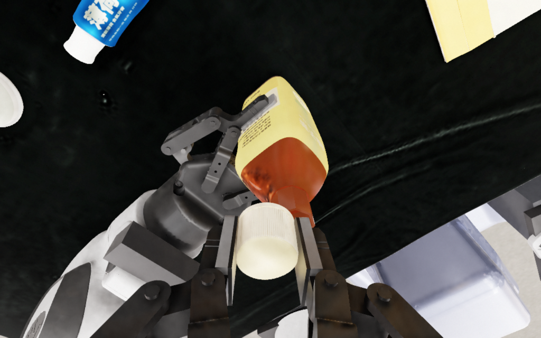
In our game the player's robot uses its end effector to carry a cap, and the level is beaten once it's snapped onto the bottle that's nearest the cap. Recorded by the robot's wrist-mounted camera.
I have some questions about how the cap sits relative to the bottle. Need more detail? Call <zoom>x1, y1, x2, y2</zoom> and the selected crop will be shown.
<zoom>190, 170, 340, 320</zoom>
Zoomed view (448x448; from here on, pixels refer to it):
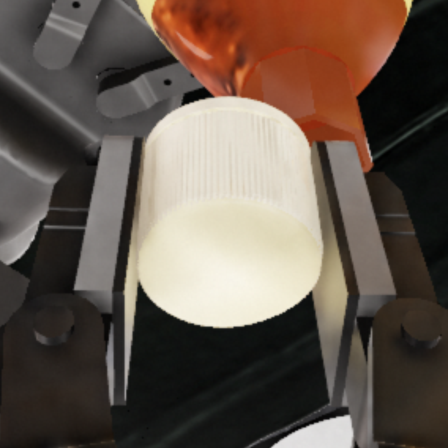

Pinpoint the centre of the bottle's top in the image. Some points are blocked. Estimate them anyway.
(309, 164)

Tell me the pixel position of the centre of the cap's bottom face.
(227, 161)

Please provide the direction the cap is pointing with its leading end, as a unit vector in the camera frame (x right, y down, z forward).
[-0.03, -0.51, 0.86]

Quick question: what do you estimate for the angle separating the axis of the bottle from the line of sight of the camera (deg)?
43°

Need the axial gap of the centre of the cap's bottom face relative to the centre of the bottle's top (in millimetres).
3.8 mm

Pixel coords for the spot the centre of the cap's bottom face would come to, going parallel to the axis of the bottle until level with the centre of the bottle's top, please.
(227, 146)

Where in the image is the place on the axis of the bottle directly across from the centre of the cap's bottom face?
(311, 179)

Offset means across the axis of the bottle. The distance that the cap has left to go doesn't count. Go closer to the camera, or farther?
Farther.

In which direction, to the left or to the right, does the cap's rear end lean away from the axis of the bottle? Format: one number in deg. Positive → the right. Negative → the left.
-1

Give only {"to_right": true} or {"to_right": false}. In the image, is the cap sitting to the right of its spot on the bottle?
{"to_right": false}

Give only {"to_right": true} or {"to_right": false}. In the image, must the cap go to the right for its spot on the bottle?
{"to_right": true}
